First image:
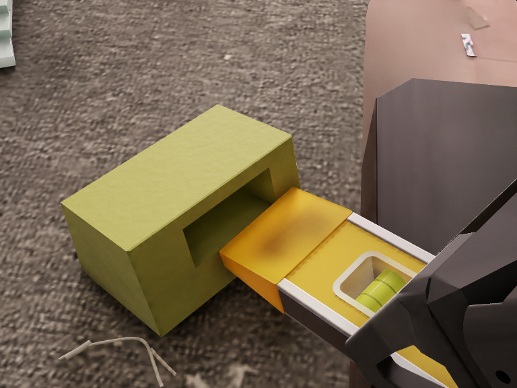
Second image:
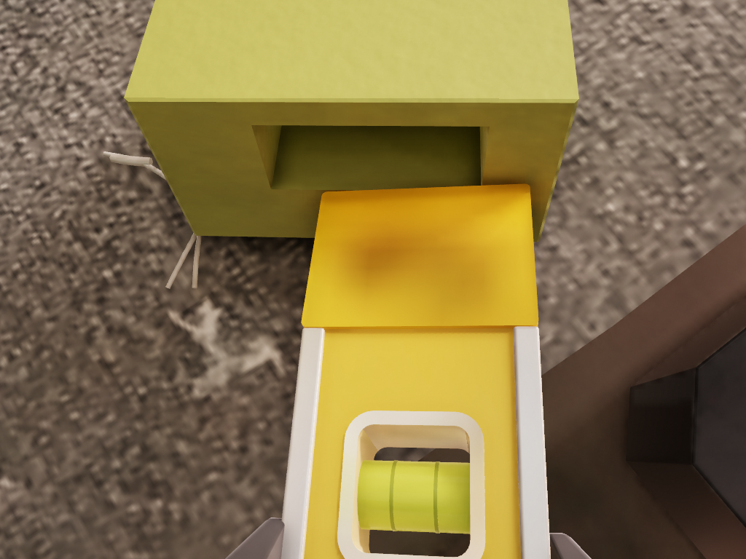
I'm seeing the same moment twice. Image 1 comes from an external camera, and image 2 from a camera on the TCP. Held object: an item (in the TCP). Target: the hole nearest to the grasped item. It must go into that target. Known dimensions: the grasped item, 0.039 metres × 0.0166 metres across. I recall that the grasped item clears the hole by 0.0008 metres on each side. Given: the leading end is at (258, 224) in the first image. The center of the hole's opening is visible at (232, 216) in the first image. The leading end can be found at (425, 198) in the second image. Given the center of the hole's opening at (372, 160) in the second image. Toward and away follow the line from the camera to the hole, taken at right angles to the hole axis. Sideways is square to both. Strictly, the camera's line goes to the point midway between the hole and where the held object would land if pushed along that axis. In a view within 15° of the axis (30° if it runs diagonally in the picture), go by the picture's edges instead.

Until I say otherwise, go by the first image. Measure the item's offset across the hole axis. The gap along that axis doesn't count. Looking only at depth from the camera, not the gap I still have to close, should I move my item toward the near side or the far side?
Toward the near side.
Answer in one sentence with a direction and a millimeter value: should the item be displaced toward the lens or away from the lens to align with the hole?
It should be displaced 14.2 mm toward the lens.
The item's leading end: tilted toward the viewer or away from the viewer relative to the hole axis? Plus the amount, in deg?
3° toward
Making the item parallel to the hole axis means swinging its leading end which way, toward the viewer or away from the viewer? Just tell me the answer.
away
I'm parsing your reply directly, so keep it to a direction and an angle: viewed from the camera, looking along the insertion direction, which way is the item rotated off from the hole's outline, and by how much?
counterclockwise 5°
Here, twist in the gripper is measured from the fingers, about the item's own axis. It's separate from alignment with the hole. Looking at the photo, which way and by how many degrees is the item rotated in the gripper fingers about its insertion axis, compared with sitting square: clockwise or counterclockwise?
counterclockwise, 6°
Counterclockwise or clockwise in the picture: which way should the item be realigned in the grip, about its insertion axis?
clockwise
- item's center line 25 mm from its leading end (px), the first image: (308, 255)
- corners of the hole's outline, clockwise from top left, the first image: (182, 229), (269, 167), (277, 205), (195, 268)
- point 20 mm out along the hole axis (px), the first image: (272, 239)
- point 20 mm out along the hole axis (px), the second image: (364, 254)
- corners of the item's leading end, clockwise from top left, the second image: (322, 190), (529, 182), (527, 206), (331, 213)
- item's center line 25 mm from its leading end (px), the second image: (421, 318)
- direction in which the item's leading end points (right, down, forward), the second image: [0.06, -0.90, 0.44]
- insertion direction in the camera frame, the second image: [0.06, -0.87, 0.49]
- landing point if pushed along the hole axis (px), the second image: (425, 196)
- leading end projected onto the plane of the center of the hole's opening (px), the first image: (257, 224)
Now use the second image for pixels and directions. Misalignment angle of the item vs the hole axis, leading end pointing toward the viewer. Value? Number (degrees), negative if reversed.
+3
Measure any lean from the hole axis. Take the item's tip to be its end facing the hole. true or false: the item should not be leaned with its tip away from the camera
false
